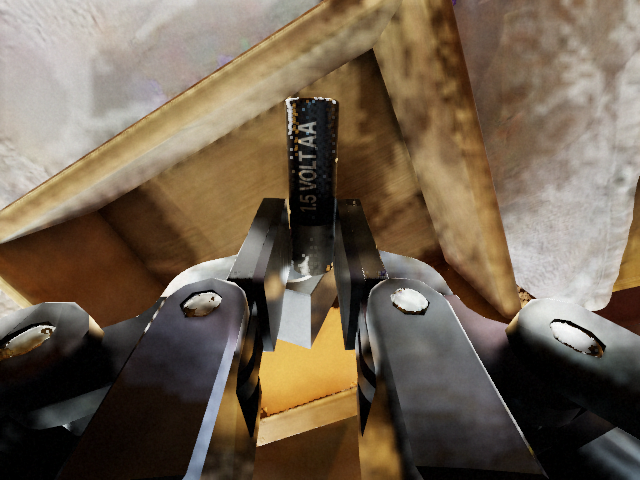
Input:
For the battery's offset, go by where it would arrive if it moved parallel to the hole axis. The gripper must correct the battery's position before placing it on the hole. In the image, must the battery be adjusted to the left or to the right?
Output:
To the left
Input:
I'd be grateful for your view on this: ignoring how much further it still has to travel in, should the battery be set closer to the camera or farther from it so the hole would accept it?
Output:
farther
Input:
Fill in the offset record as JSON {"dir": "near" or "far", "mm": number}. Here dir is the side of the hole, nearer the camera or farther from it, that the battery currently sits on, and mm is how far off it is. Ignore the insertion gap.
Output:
{"dir": "near", "mm": 4.6}
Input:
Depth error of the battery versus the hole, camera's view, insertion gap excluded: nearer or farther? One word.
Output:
nearer
